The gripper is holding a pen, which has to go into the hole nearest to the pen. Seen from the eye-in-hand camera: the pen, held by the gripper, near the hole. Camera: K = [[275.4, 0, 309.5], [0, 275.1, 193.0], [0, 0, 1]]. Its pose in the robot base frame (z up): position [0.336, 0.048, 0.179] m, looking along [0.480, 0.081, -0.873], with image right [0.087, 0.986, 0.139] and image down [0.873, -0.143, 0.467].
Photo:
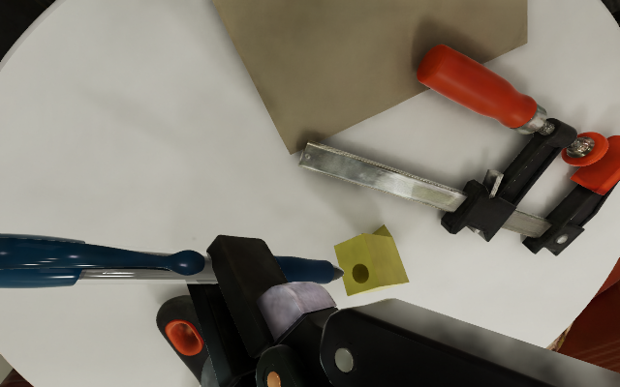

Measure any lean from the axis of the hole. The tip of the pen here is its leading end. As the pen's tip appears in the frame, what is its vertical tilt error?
Tip tilted down

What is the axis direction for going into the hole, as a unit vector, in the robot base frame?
[0.57, 0.67, -0.47]

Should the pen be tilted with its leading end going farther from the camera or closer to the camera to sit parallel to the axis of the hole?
Closer

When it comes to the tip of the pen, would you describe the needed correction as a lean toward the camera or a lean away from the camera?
Toward

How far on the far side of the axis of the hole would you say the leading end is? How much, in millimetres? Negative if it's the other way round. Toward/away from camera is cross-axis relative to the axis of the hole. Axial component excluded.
-5.9

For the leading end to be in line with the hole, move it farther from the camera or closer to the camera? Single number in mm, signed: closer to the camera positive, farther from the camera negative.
-5.9

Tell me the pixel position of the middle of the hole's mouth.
[360, 273]

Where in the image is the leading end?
[341, 272]

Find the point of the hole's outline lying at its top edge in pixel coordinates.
[359, 263]

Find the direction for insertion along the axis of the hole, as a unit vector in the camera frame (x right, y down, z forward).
[0.65, 0.18, 0.74]

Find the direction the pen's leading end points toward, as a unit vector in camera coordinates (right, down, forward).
[0.61, 0.24, 0.76]

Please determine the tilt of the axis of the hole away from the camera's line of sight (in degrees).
31°

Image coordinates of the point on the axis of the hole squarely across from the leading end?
[332, 275]

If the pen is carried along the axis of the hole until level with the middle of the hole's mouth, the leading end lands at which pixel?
[368, 271]

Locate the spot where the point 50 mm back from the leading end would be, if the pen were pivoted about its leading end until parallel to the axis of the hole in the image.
[272, 276]
